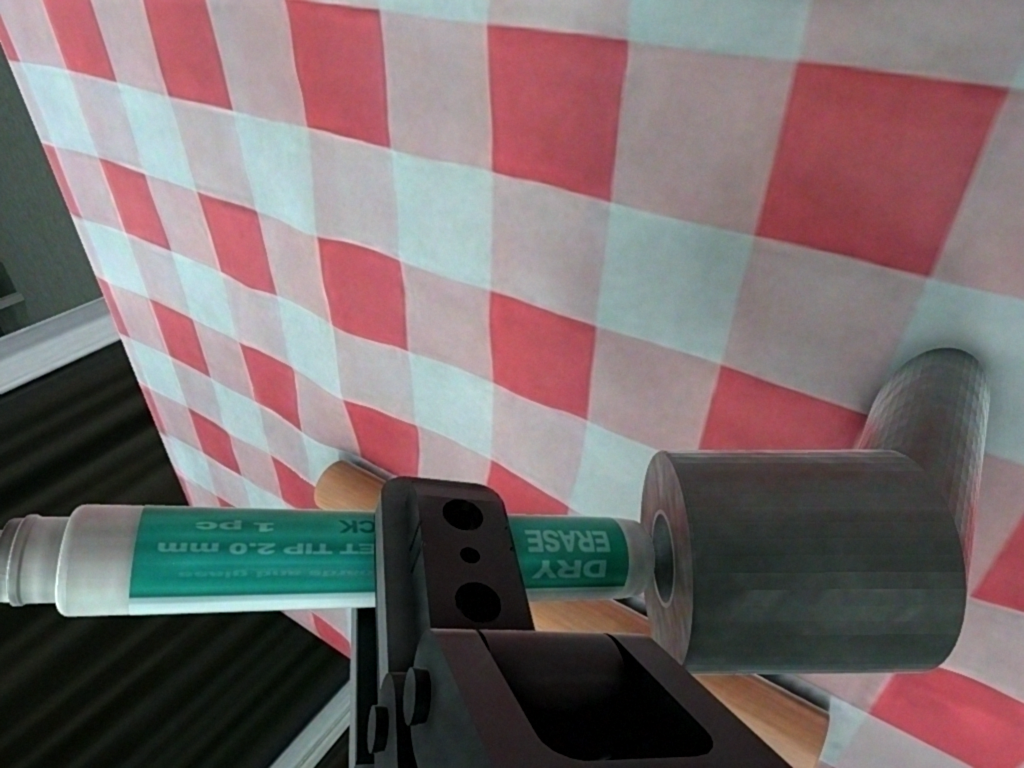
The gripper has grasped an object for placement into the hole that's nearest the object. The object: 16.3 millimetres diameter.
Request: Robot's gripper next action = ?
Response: Swing the object's tail end 22° away from the viewer, pivoting on its leading end. Shift the object 4.6 mm toward the viewer. Then slide it straight in.
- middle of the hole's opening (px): [662, 557]
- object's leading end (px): [635, 557]
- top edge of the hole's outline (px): [659, 513]
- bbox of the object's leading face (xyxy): [615, 519, 657, 596]
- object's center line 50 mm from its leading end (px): [398, 558]
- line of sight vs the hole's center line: 77°
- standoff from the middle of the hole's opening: 4.4 mm
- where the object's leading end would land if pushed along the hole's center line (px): [657, 557]
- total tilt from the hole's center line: 22°
